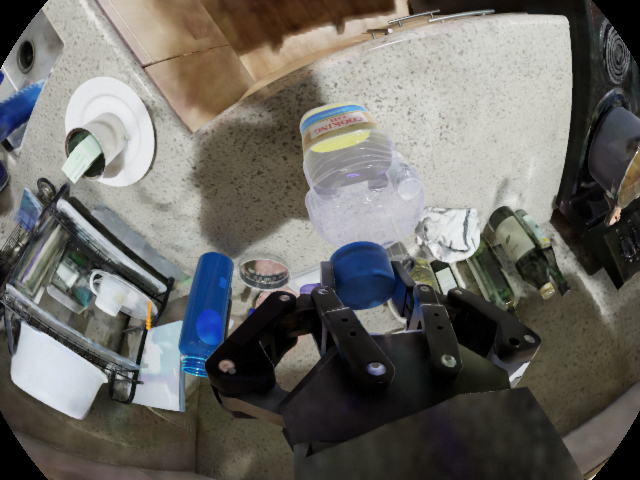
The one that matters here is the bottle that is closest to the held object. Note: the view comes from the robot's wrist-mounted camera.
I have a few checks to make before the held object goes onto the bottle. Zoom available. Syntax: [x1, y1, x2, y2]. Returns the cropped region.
[270, 120, 480, 330]
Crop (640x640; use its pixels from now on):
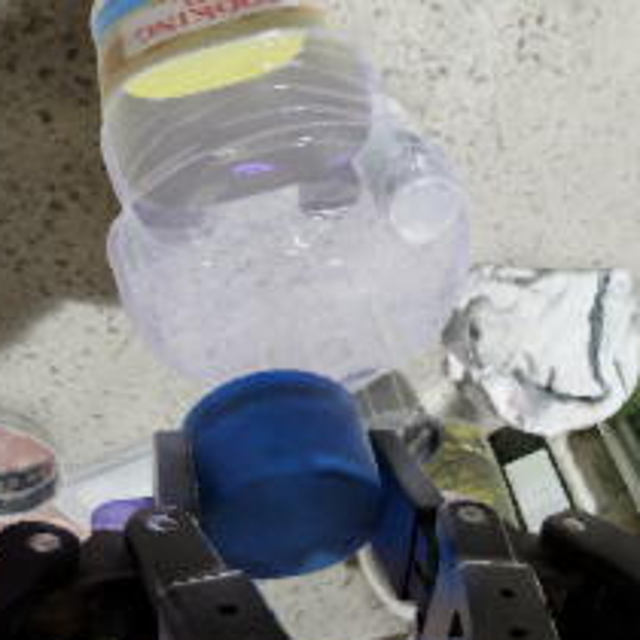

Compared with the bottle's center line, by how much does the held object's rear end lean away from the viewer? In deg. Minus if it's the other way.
-1

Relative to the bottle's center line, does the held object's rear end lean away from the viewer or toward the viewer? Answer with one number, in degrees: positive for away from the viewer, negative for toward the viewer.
-1

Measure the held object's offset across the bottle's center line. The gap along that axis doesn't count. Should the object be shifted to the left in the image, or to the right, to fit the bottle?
It should be shifted to the right.

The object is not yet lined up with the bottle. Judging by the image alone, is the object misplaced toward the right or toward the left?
Toward the left

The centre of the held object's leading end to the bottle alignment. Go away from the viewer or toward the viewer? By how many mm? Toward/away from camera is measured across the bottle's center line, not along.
away, 10.1 mm

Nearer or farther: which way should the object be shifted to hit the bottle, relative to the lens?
Farther

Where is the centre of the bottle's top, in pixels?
(351, 411)

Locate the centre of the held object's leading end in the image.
(269, 431)

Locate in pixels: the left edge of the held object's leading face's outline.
(180, 454)

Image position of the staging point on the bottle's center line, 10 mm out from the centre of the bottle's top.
(361, 444)

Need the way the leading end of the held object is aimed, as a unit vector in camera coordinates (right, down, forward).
[-0.05, -0.71, 0.70]

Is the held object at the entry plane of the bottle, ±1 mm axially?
no

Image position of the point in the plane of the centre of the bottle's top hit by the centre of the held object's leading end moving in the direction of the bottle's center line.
(264, 408)

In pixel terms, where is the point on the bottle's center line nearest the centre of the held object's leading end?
(358, 434)
